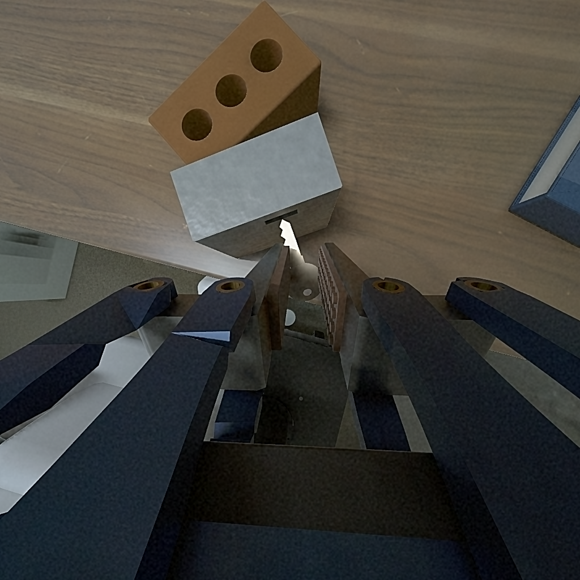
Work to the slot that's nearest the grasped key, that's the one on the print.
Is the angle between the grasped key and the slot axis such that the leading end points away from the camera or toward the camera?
toward

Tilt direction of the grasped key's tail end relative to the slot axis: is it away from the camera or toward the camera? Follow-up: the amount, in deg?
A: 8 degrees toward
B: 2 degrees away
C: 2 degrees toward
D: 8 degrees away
D

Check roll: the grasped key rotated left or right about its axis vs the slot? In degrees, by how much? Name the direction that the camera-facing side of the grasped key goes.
1 degree left

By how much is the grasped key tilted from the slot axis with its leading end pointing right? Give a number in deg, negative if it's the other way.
0
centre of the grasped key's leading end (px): (282, 219)
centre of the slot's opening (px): (281, 217)
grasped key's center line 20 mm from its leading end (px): (294, 256)
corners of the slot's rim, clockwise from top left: (263, 221), (297, 209), (297, 213), (266, 224)
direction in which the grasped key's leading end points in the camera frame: [-0.32, -0.94, -0.13]
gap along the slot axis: 1.6 mm
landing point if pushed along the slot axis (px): (281, 217)
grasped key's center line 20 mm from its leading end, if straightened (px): (294, 255)
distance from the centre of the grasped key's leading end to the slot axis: 0.4 mm
